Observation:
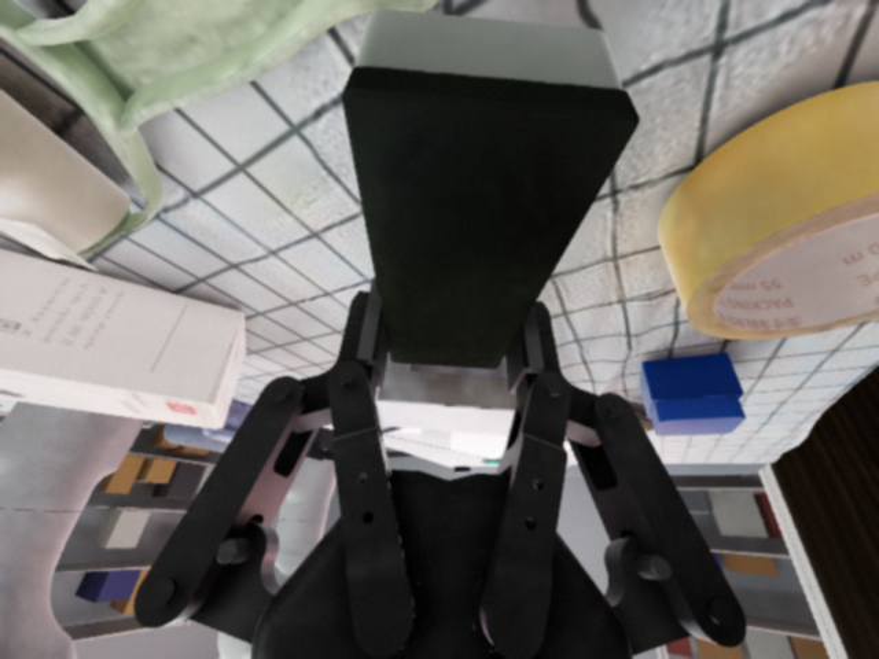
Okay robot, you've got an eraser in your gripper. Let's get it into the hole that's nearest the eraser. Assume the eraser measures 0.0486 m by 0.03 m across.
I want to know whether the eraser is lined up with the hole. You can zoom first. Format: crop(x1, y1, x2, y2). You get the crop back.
crop(270, 0, 800, 530)
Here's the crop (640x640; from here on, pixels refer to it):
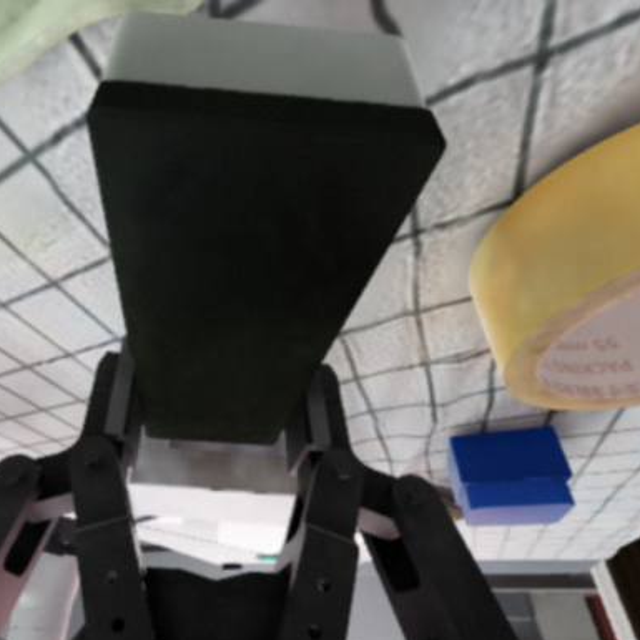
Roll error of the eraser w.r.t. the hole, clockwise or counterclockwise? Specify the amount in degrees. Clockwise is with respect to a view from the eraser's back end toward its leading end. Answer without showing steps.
Counterclockwise, 1.0°
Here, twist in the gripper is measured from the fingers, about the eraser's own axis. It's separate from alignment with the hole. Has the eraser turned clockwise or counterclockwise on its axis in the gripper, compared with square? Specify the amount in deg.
Clockwise, 0.4°
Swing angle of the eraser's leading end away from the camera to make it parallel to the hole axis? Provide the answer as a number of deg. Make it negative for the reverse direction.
-1.8
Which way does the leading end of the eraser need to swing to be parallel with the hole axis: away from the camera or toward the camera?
Toward
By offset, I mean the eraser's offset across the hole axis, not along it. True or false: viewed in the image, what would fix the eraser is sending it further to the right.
True
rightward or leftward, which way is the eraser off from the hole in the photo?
leftward
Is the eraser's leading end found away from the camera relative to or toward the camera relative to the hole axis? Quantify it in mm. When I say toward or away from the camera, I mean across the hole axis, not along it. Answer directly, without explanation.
Toward, 5.5 mm
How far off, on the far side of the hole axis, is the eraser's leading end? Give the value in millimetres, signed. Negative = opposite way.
-5.5
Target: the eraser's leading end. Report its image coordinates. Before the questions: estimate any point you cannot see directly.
[211, 407]
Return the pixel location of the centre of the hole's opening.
[232, 412]
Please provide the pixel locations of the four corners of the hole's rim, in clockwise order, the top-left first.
[172, 372], [294, 382], [299, 457], [163, 447]
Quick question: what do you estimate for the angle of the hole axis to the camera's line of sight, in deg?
28.5°
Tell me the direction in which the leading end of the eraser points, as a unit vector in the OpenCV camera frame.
[-0.06, 0.47, 0.88]
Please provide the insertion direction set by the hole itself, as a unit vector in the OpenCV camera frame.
[-0.06, 0.49, 0.87]
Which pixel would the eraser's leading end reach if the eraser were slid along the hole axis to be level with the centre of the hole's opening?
[209, 420]
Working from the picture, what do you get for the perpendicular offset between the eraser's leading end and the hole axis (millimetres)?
10.4 mm
